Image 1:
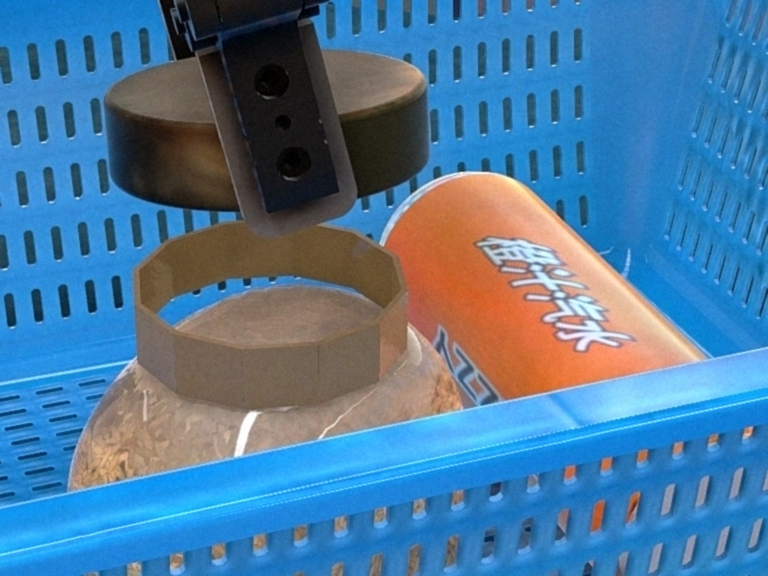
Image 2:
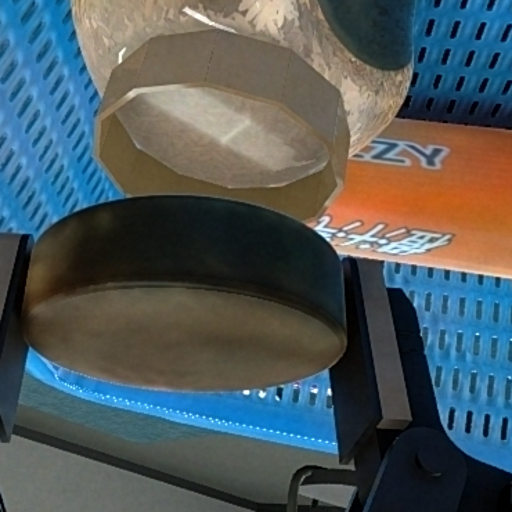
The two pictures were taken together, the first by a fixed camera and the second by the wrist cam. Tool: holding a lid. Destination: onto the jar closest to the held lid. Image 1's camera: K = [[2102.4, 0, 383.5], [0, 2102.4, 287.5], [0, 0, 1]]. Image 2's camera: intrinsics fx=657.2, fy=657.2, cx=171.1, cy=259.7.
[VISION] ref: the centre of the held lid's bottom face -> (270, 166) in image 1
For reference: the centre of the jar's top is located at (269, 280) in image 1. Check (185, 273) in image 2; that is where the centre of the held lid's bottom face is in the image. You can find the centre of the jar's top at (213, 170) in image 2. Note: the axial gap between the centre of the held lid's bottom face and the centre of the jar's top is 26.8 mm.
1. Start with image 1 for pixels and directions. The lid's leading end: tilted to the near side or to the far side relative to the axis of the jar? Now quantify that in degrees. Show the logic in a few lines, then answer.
If it were straight, the lid would be seen about 65° from end-on
It's seen about 74° from end-on
Its back end leans 74 - 65 = 9° to the far side, so its leading end points to the near side
So: Near side, 9 deg
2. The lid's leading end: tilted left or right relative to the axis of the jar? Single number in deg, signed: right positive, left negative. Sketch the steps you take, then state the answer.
Leading end at (270, 166)
10 mm back along its center line: (267, 119)
If it were straight, that would be at (269, 121)
The difference has a component of 2.1 px left
At about 4.92 px/mm, that's 2.1 / 4.92 = 0.4 mm
Its back end leans asin(0.4 / 10) = 2° that way, so its leading end points right
So: 2
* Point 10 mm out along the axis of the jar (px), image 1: (268, 237)
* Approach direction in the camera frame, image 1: [-0.01, 0.88, 0.48]
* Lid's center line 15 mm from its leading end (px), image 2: (182, 339)
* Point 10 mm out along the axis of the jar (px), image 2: (204, 206)
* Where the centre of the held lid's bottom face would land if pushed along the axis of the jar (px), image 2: (210, 171)
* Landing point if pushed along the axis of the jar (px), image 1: (272, 281)
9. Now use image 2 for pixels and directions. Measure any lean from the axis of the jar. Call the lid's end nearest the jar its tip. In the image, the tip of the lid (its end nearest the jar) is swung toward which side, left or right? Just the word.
left
